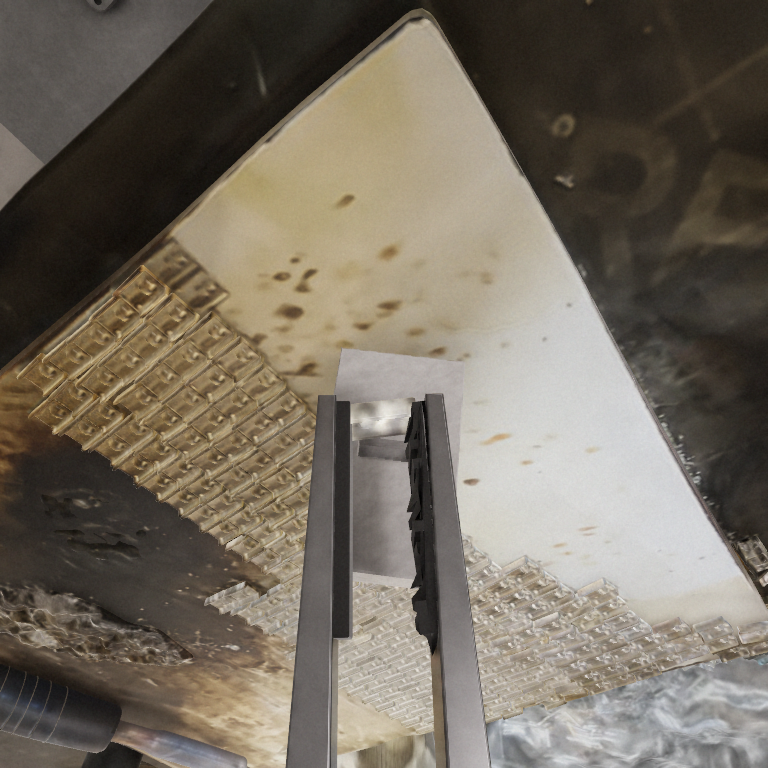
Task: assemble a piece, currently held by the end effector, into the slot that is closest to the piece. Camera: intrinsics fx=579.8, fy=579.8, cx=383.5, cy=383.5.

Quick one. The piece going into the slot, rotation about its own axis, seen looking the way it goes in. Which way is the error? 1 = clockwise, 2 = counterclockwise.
2

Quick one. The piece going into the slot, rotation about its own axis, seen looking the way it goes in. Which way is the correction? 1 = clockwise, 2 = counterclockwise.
1

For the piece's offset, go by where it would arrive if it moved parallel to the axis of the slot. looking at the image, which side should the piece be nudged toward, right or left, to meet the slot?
right

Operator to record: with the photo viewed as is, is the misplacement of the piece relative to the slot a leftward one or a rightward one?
Leftward

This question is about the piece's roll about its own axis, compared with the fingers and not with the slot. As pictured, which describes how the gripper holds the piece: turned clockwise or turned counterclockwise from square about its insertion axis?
It's held turned counterclockwise from square.

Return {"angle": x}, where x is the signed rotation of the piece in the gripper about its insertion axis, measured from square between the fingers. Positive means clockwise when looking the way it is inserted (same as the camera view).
{"angle": -6}

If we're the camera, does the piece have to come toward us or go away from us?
away from us

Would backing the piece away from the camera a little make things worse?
No

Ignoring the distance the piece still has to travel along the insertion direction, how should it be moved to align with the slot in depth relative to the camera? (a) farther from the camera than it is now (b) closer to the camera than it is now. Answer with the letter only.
a
